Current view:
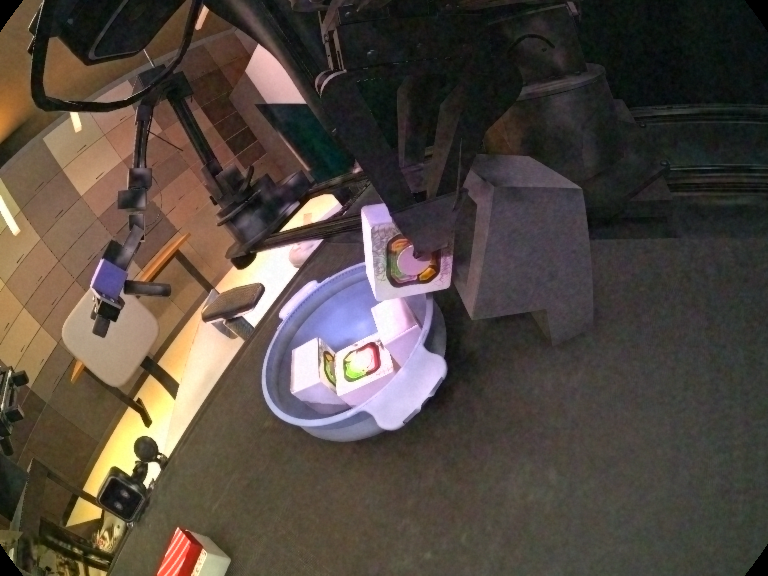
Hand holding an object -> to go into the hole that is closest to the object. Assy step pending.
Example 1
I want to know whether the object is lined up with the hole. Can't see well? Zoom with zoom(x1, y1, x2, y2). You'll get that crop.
zoom(310, 130, 520, 340)
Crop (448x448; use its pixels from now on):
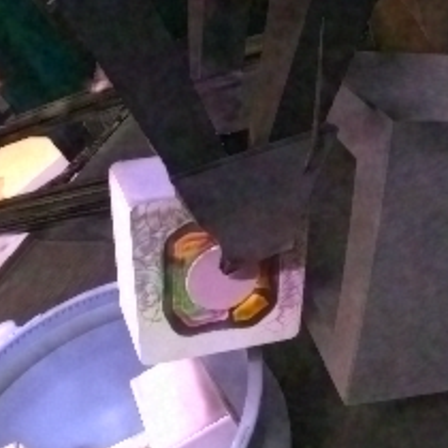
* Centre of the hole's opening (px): (325, 225)
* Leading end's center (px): (285, 240)
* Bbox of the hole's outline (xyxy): [300, 113, 357, 337]
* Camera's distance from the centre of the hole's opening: 14.6 cm
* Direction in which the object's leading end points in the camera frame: [0.97, -0.18, 0.16]
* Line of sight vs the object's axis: 69°
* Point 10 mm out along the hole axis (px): (280, 228)
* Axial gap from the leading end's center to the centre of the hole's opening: 6 mm
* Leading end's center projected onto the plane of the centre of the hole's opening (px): (311, 238)
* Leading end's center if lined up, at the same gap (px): (298, 227)
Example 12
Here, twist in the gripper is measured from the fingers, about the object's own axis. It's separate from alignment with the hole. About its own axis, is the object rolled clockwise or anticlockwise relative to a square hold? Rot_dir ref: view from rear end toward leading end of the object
Anticlockwise
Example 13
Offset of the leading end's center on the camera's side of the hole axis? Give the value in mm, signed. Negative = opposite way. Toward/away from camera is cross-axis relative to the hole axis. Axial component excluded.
-11
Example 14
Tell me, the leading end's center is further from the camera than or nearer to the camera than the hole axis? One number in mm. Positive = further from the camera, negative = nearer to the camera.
11
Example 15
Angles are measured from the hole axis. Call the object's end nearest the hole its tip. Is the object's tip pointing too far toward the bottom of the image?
No
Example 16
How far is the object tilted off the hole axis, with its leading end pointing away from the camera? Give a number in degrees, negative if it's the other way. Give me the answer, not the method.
5
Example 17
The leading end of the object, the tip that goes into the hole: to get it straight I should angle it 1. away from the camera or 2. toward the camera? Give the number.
2
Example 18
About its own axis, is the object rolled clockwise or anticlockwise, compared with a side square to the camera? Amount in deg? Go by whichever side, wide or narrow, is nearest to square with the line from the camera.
32° clockwise
